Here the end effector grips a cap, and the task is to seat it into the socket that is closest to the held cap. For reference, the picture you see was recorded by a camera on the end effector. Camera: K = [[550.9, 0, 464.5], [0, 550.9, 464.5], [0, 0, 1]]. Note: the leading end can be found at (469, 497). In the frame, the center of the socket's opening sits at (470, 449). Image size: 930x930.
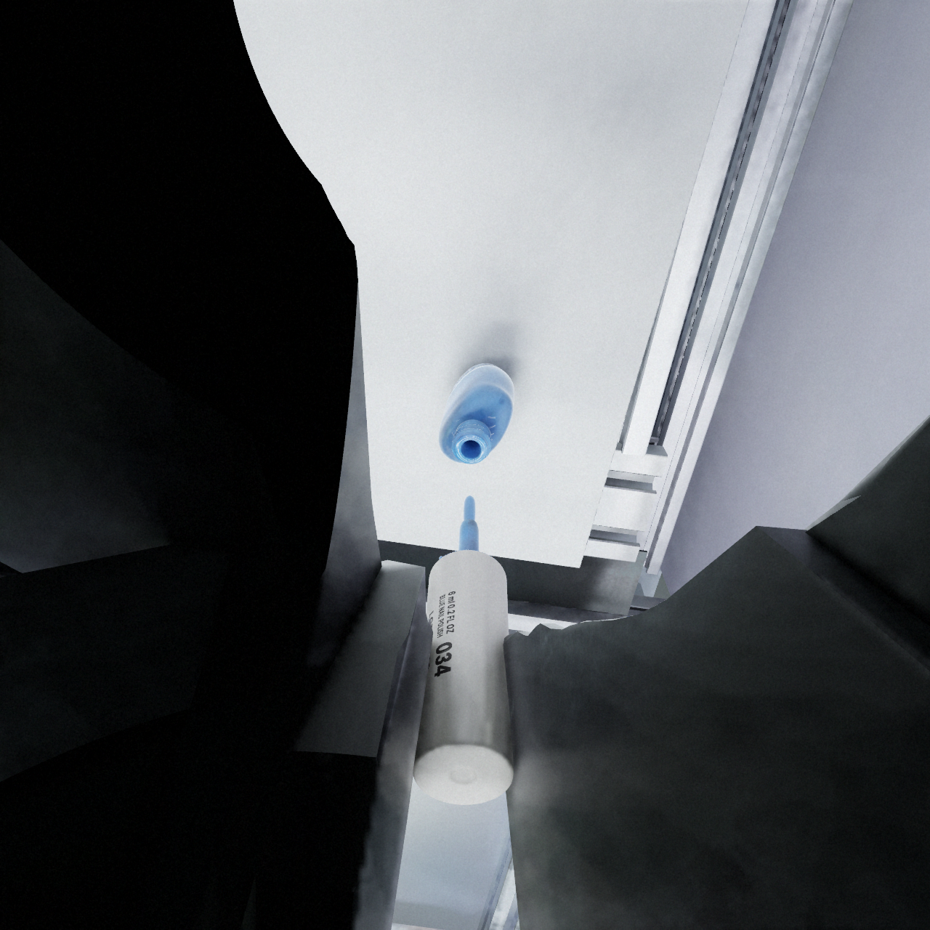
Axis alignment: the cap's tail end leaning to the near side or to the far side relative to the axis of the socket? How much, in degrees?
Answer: 0°

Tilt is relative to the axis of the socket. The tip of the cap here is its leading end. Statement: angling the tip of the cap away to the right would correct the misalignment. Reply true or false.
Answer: true

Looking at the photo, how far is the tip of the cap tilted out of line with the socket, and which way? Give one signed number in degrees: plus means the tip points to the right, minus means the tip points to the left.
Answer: -4°
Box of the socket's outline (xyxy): [461, 440, 480, 458]
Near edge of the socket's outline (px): (472, 440)
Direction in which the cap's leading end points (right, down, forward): [0.02, -0.47, 0.88]
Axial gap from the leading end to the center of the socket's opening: 30 mm
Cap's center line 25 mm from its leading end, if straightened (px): (461, 553)
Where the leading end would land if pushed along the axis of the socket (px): (476, 449)
